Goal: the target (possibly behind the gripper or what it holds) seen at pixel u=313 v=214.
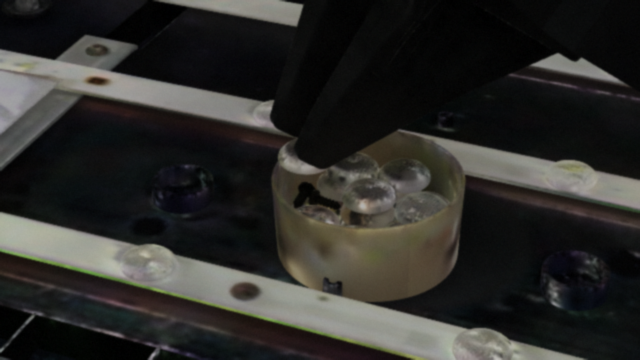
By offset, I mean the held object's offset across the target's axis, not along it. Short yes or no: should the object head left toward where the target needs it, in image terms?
No
